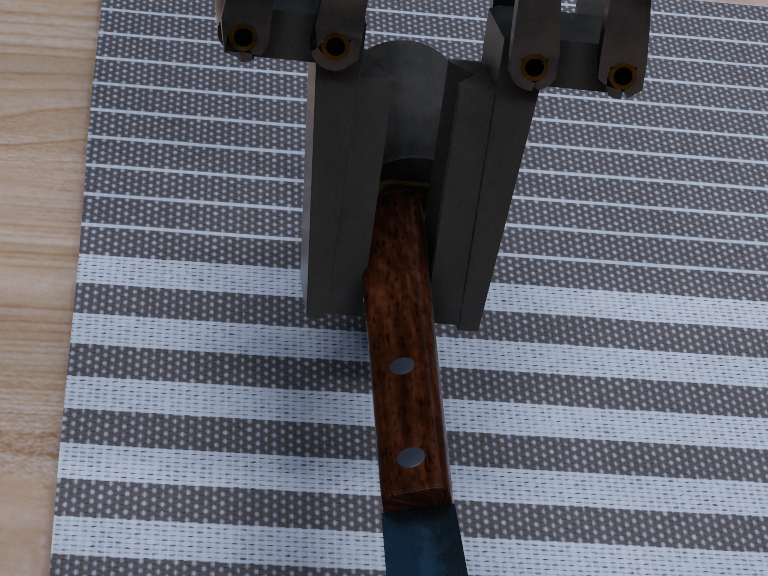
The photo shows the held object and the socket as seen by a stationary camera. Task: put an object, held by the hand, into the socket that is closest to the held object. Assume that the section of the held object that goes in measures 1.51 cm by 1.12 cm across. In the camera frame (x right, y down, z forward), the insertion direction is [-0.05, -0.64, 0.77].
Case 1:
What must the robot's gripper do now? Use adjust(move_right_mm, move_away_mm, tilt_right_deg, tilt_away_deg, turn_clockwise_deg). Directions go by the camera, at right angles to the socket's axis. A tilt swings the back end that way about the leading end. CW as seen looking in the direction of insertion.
adjust(5.2, 1.6, 0, 0, 19)
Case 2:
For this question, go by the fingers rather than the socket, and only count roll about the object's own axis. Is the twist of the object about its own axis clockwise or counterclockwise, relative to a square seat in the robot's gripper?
counterclockwise
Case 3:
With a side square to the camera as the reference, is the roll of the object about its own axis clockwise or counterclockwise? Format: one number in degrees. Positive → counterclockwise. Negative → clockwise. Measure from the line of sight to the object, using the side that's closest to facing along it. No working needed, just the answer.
5.4
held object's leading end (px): (389, 203)
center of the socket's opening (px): (411, 207)
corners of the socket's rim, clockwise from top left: (381, 182), (451, 189), (441, 231), (373, 224)
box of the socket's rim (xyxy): [373, 182, 451, 231]
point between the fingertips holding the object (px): (389, 292)
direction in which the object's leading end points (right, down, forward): [-0.06, -0.64, 0.77]
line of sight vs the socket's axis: 37.8°
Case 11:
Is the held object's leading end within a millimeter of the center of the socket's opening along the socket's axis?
yes
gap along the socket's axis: 0.0 mm
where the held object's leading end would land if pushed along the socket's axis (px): (389, 203)
